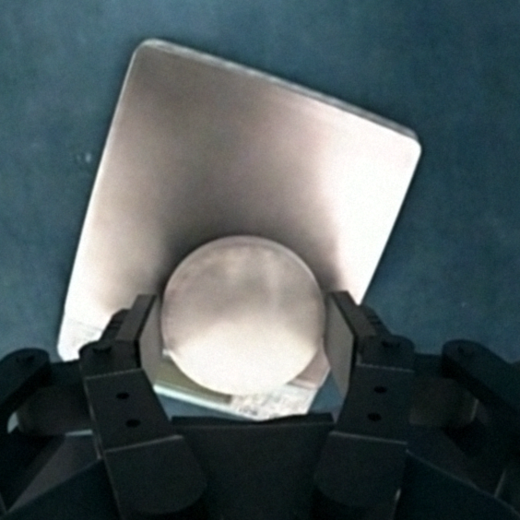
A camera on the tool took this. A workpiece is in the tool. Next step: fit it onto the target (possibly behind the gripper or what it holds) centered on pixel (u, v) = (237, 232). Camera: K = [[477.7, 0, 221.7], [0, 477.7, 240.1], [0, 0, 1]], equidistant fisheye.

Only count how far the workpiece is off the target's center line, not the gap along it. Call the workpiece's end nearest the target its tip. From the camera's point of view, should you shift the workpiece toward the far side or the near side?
The near side
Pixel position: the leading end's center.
x=242, y=312
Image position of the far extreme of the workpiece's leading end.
x=248, y=381
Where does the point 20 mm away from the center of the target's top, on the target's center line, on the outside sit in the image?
x=239, y=249
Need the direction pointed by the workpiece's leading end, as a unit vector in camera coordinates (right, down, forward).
[0.00, -0.24, 0.97]
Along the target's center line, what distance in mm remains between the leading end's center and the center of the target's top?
Unclear from nearly end-on: probably 0 to 11 mm. A look from the side would settle it.
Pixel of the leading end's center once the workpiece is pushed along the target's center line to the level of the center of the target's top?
x=242, y=311
